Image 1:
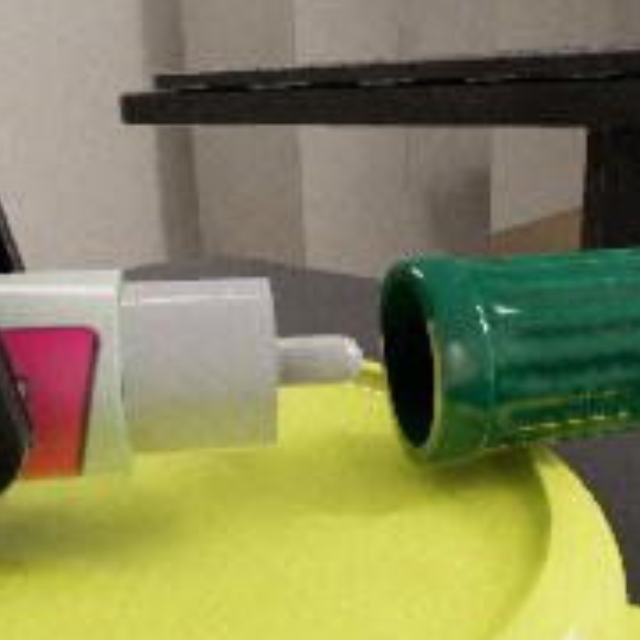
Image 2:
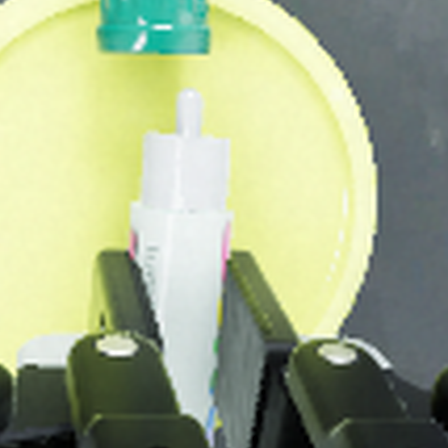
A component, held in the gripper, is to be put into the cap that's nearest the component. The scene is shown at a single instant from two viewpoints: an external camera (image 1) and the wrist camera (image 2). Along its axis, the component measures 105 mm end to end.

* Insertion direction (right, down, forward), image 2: [-0.01, -0.98, -0.21]
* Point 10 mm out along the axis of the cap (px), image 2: [153, 116]
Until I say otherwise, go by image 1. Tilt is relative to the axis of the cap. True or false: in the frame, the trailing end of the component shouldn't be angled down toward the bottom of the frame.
False
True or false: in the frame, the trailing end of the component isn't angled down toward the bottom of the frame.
True
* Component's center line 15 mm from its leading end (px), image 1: [175, 368]
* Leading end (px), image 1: [362, 359]
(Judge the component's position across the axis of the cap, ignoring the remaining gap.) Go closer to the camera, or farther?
Farther.
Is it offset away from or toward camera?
Toward
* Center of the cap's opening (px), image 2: [153, 53]
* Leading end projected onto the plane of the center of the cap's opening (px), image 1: [427, 352]
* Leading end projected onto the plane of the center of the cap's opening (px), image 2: [190, 53]
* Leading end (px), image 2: [190, 88]
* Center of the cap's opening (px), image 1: [407, 363]
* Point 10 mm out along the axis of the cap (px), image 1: [296, 376]
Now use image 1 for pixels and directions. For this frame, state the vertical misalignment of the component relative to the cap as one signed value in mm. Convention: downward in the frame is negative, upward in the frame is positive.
+0.8 mm
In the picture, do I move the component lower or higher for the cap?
Move it lower in the picture.
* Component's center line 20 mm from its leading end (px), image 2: [182, 215]
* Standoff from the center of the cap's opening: 5.4 mm
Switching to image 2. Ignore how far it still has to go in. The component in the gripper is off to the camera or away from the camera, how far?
To the camera, 1.8 mm.
